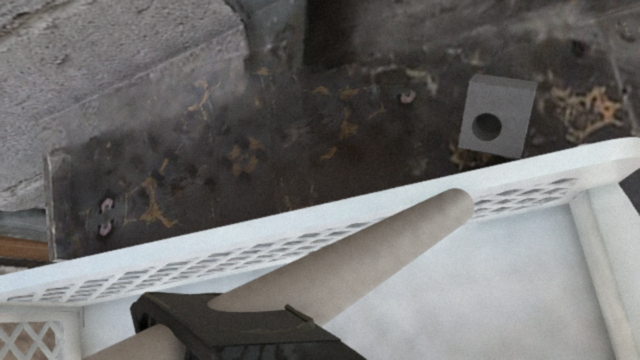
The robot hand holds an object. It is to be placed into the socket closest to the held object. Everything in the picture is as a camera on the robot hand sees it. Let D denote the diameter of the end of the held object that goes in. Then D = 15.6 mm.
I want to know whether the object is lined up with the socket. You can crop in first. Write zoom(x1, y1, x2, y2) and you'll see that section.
zoom(350, 100, 560, 310)
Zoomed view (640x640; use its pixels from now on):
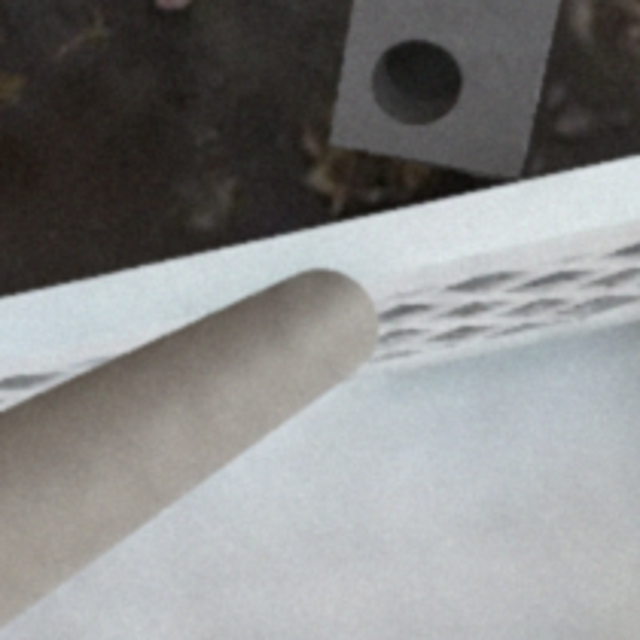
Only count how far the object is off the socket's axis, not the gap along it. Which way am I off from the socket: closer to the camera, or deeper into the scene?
Deeper into the scene.
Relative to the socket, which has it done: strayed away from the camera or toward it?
away
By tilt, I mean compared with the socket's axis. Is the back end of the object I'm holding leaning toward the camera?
Yes.
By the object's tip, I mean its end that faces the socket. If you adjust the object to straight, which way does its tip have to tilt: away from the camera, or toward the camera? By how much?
Toward the camera, 9.2 degrees
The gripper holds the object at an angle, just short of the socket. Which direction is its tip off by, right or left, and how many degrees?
Right, 10.0 degrees
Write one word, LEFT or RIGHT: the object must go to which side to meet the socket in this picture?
LEFT
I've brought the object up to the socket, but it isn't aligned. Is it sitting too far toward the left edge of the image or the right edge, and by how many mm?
The right edge, 3.3 mm
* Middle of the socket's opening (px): (416, 82)
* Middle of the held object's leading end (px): (322, 324)
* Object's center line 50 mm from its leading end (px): (204, 394)
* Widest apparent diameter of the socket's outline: 91 px
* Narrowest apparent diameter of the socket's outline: 85 px
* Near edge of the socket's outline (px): (435, 43)
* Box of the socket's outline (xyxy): [371, 39, 462, 125]
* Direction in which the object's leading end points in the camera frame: [0.48, -0.12, 0.87]
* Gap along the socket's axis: 122.0 mm
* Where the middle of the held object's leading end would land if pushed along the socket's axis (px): (427, 98)
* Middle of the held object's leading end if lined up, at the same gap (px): (305, 301)
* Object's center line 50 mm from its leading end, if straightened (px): (245, 489)
